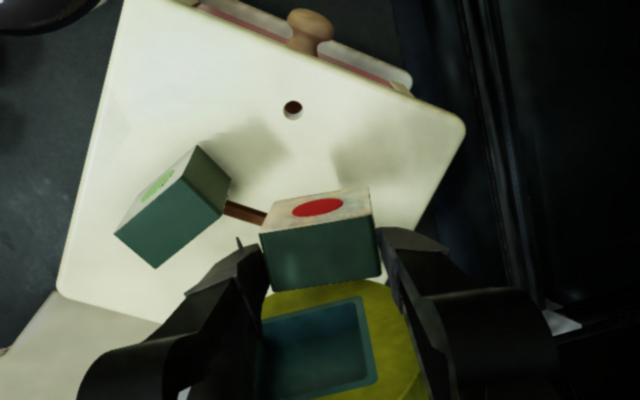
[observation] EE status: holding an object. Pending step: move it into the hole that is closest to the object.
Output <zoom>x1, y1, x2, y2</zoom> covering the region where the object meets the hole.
<zoom>140, 80, 460, 400</zoom>
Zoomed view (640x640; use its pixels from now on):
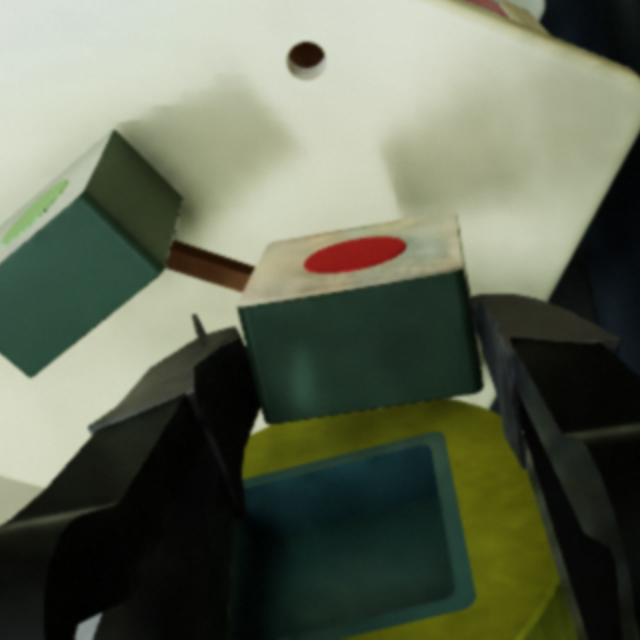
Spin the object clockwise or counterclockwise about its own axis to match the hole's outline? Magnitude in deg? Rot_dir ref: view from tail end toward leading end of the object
Counterclockwise, 4°
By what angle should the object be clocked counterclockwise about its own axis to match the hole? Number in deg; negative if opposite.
4
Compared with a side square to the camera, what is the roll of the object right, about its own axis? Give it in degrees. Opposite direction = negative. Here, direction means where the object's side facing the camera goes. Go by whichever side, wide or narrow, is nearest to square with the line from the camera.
-7
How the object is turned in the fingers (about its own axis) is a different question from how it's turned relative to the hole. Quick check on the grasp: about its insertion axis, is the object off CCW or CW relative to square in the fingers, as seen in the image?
CW
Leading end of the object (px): (377, 366)
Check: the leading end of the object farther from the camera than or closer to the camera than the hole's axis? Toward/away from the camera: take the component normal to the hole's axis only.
Farther
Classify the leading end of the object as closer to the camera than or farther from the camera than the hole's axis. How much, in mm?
Farther, 15 mm
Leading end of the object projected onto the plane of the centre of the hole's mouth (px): (406, 455)
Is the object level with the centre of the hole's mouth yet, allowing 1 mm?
No
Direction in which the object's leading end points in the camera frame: [0.19, 0.94, 0.27]
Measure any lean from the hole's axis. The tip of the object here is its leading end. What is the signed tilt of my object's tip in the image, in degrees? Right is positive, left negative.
-6°
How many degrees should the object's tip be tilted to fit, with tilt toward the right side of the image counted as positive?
6°
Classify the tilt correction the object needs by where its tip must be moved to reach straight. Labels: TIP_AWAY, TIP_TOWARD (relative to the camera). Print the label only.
TIP_AWAY
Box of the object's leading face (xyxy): [262, 313, 485, 428]
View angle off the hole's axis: 50°
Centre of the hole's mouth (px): (333, 538)
